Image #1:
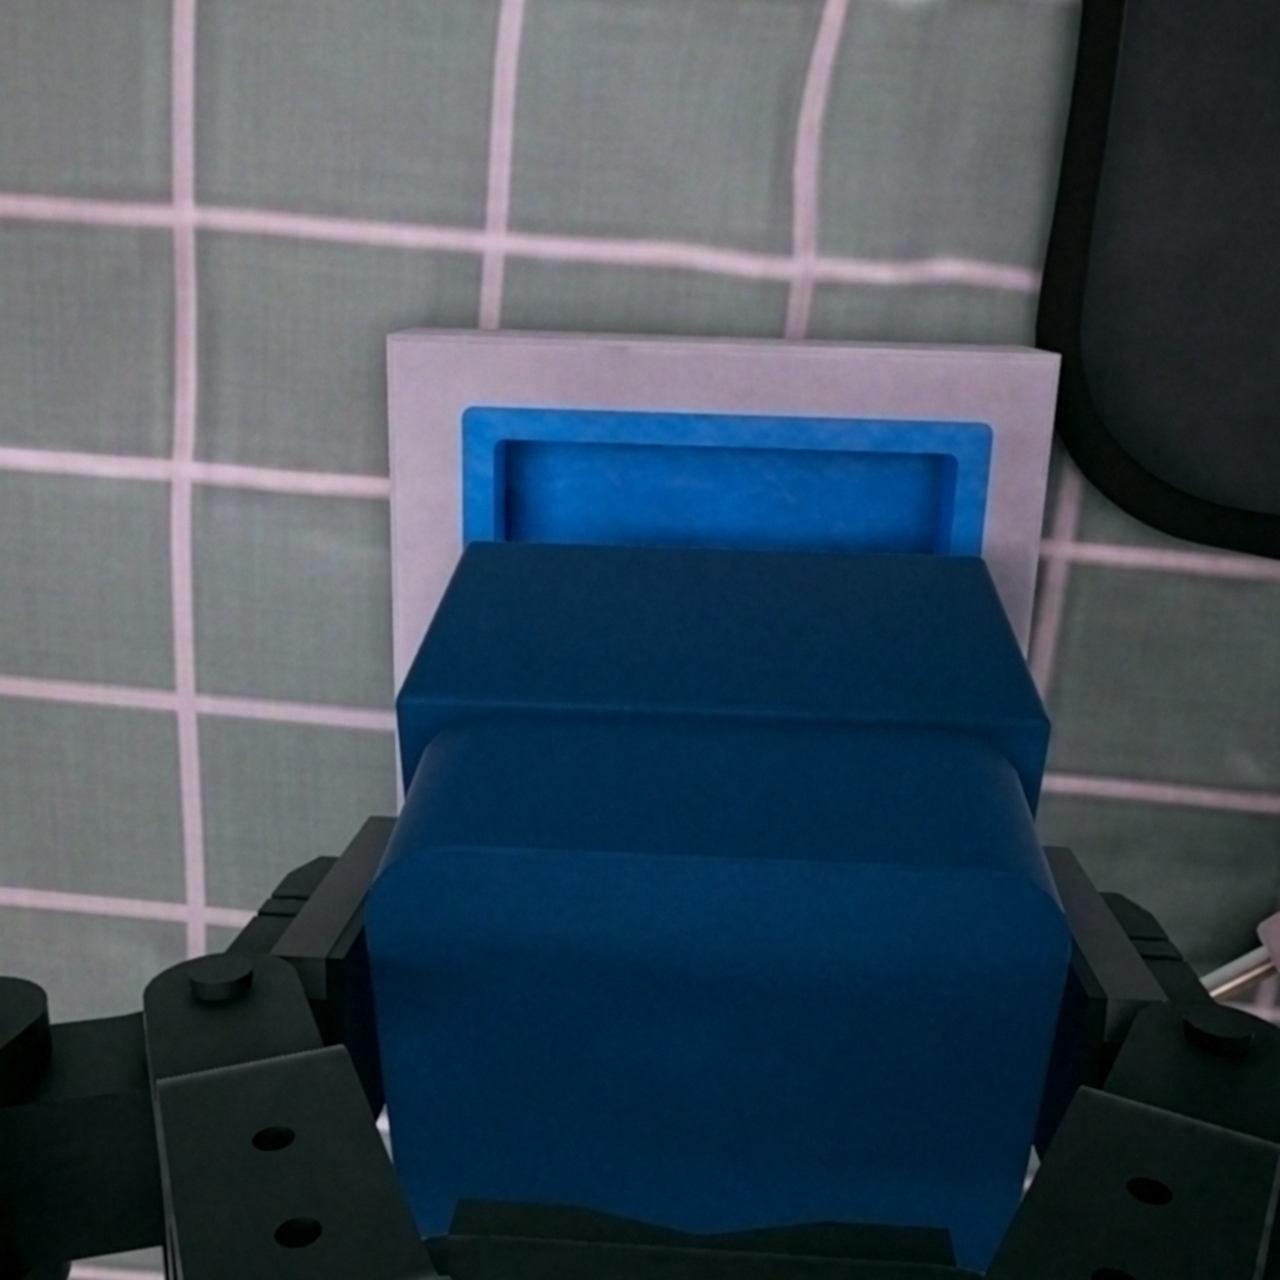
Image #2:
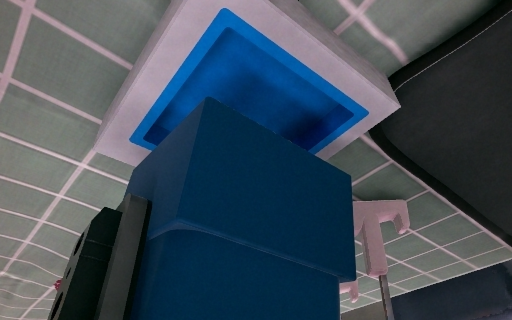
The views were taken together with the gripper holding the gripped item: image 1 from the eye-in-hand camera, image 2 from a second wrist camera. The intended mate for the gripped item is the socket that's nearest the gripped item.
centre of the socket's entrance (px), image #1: (714, 668)
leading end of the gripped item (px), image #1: (714, 767)
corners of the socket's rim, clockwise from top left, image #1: (493, 438), (959, 454), (918, 880), (494, 863)
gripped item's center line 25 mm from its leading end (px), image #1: (711, 885)
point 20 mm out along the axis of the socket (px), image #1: (718, 713)
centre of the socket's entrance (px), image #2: (246, 127)
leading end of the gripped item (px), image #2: (236, 173)
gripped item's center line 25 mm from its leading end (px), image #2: (226, 233)
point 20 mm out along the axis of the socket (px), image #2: (248, 163)
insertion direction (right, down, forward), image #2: [-0.04, -0.76, 0.65]
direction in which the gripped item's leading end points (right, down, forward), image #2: [0.11, -0.84, 0.52]
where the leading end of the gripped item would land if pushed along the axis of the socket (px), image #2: (236, 137)
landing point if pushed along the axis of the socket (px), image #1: (712, 718)
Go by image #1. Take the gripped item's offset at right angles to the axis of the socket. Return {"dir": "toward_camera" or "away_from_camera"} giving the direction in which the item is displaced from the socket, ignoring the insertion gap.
{"dir": "away_from_camera"}
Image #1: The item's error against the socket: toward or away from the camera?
Away
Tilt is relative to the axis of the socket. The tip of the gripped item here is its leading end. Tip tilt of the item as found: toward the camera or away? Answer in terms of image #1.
As found, the tip is tilted 12° toward the camera.
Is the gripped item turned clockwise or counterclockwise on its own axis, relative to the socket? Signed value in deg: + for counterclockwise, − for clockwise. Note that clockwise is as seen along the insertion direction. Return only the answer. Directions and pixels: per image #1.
1
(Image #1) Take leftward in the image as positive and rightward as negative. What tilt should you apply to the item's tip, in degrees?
3°
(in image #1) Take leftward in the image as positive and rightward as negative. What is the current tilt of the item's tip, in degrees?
-3°
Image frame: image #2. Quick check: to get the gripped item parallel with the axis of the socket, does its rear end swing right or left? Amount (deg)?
right, 8°
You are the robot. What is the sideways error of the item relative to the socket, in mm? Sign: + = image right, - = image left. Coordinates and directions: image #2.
-4.6 mm
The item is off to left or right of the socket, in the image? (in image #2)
Left
